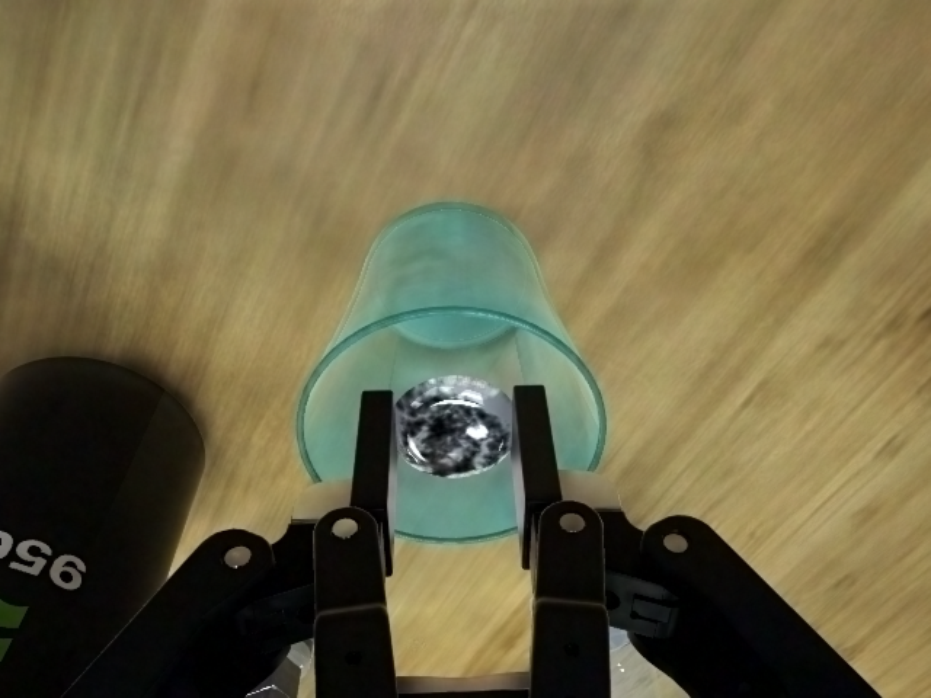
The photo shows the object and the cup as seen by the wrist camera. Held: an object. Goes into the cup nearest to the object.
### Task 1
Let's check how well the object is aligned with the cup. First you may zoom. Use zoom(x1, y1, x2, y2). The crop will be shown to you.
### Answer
zoom(180, 60, 720, 600)
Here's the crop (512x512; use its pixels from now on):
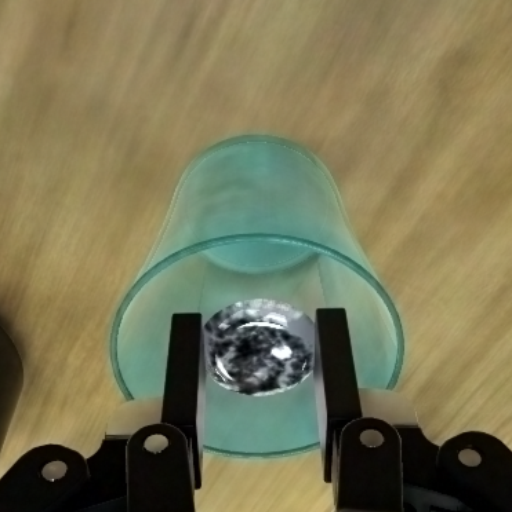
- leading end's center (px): [259, 348]
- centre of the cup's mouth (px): [257, 359]
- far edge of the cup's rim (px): [258, 455]
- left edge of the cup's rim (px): [116, 360]
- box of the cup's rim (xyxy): [116, 243, 397, 454]
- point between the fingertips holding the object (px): [259, 342]
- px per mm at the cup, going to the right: 3.7
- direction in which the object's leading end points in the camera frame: [-0.03, -0.57, 0.82]
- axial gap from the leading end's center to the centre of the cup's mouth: 8.3 mm
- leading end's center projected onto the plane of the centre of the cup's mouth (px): [259, 328]
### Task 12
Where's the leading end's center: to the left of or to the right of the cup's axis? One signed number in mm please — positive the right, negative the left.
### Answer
0.6
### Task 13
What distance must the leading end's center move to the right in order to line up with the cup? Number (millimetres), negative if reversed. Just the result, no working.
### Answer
-0.6
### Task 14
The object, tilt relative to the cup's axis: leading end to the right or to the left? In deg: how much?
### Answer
1° left
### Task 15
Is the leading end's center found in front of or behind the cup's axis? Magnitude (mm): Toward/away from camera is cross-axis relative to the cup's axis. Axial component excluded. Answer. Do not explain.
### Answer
10.9 mm in front
